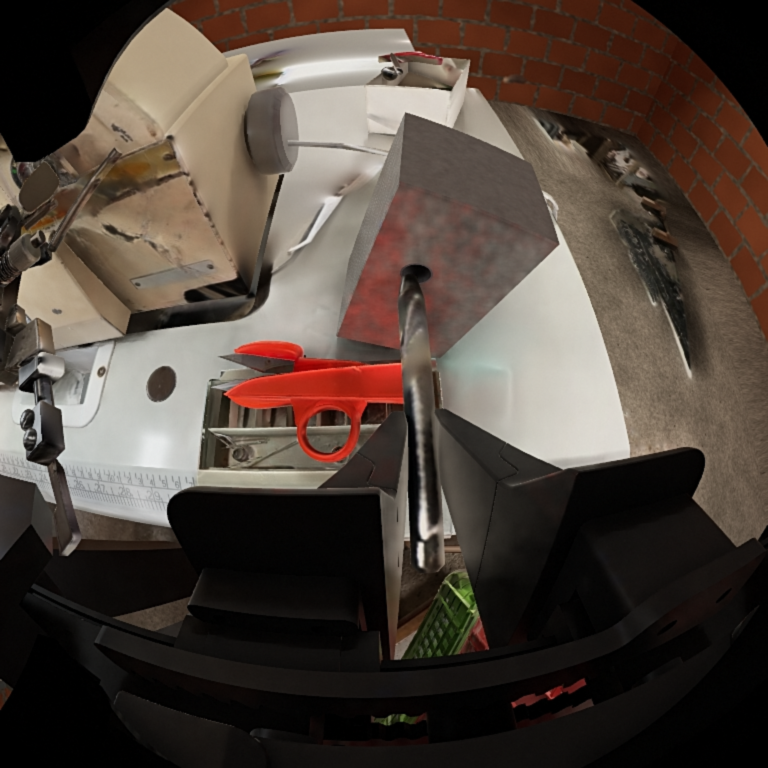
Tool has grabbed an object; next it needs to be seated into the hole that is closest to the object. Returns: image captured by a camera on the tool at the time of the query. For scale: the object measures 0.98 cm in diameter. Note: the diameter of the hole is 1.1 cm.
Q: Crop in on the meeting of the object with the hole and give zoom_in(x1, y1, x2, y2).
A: zoom_in(350, 240, 500, 390)
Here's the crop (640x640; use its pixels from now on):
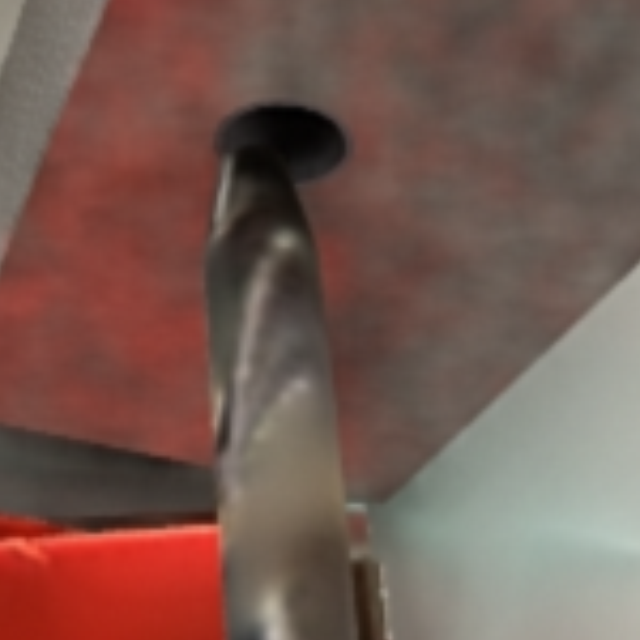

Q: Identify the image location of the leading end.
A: (252, 166)

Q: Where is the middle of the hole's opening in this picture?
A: (284, 145)

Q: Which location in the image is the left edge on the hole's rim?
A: (221, 142)

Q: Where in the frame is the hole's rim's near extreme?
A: (286, 104)

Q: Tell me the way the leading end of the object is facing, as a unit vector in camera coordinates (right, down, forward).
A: [-0.03, -0.93, 0.36]

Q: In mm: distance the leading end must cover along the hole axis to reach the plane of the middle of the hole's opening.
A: 2 mm

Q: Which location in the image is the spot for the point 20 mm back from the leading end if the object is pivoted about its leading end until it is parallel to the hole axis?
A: (242, 356)

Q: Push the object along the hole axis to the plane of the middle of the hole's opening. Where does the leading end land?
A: (253, 146)

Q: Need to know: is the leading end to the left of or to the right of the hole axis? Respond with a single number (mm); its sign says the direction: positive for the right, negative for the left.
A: -3

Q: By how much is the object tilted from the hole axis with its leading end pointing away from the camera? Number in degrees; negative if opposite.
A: -1
